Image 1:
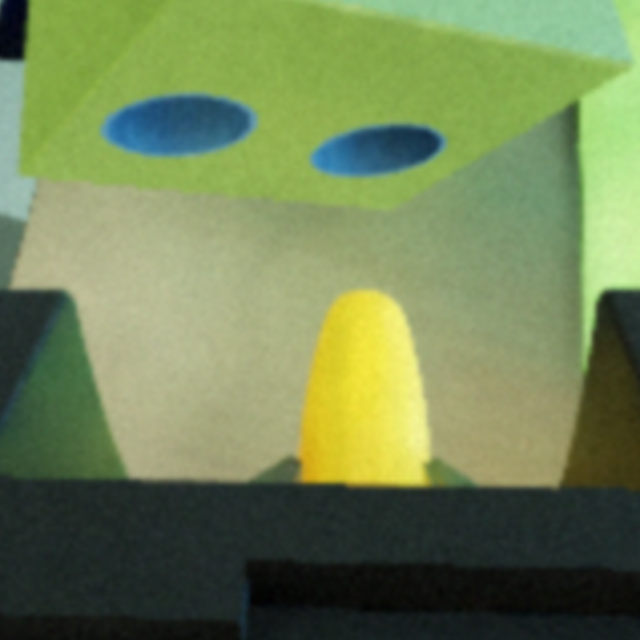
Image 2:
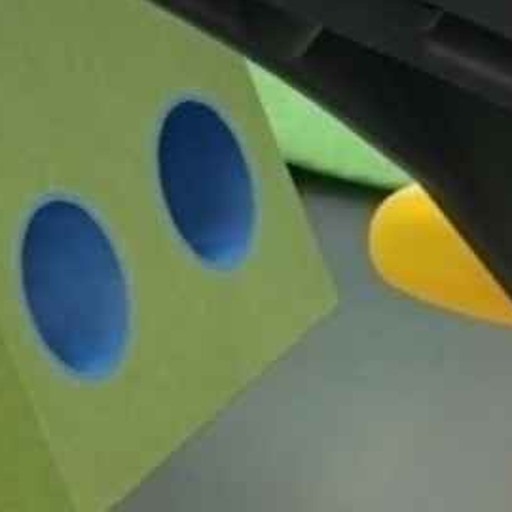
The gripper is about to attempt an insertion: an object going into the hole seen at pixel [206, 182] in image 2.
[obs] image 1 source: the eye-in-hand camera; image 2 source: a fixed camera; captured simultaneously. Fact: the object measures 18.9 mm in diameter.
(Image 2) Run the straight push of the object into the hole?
Not yet. Tilt the object's tail end 16 degrees toward the top of the picture and 5 degrees nearer to the camera, pivoting on its leading end. Shift the object 11 mm toward the top of the picture and 5 mm nearer to the camera. Then guide it straight in.
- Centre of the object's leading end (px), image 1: (365,289)
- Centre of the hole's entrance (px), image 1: (378,151)
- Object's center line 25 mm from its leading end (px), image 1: (363,475)
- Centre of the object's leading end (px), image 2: (375,236)
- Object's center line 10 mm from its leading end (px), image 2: (453,241)
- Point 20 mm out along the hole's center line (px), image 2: (349,145)
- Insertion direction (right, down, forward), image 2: [-0.87, 0.18, 0.46]
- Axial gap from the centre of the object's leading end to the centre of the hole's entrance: 17 mm
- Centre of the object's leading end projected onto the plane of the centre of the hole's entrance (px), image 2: (252,266)
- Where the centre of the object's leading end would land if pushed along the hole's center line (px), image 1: (350,180)
